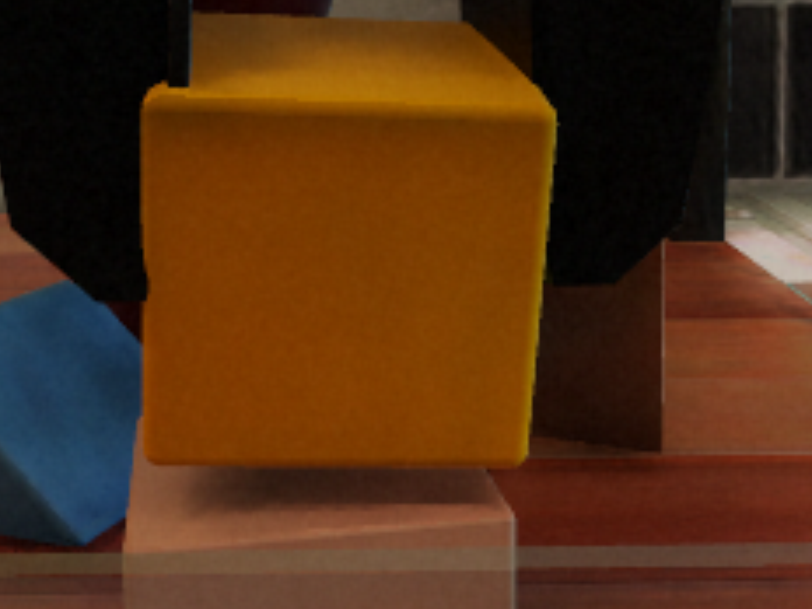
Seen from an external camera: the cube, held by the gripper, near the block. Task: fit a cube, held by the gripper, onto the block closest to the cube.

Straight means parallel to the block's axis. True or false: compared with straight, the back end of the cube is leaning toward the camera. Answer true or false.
true
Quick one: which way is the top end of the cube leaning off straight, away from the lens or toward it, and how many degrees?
Toward the lens, 11°
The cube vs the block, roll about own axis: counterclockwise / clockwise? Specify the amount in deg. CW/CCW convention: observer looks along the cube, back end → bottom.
Clockwise, 5°
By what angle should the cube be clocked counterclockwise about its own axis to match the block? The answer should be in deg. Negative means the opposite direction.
5
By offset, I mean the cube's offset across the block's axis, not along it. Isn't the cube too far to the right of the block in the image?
Yes
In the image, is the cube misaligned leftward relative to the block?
No
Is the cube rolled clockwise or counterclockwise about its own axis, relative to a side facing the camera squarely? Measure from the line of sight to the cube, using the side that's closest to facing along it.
Counterclockwise
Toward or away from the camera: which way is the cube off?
Away from the camera
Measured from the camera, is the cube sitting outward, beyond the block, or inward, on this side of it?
Outward
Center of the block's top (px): [306, 458]
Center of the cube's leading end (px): [333, 380]
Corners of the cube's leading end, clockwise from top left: [179, 306], [478, 311], [528, 473], [141, 472]
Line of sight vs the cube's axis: 62°
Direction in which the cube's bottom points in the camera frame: [-0.06, 0.96, 0.27]
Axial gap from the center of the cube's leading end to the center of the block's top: 0.58 cm
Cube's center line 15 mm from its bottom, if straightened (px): [330, 203]
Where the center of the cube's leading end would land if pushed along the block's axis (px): [334, 448]
